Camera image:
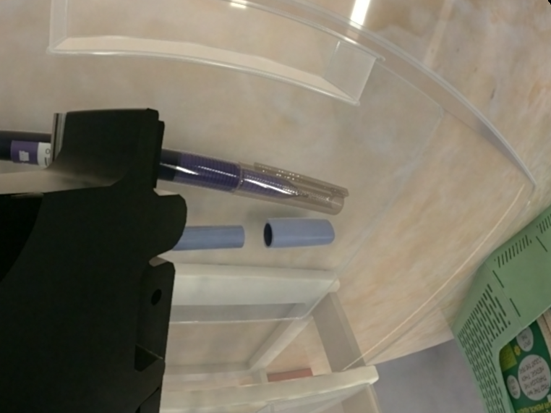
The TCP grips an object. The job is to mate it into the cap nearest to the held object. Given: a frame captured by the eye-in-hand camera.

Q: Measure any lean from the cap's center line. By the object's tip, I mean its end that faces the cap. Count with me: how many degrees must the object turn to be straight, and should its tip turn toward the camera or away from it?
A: 7 degrees, toward the camera.
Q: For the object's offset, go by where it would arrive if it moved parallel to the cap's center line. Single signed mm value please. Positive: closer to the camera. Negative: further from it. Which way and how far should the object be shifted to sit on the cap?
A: -5
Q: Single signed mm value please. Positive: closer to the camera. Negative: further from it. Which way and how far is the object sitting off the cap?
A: 5
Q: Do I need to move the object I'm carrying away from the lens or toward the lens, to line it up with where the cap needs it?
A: I need to move it away from the lens.
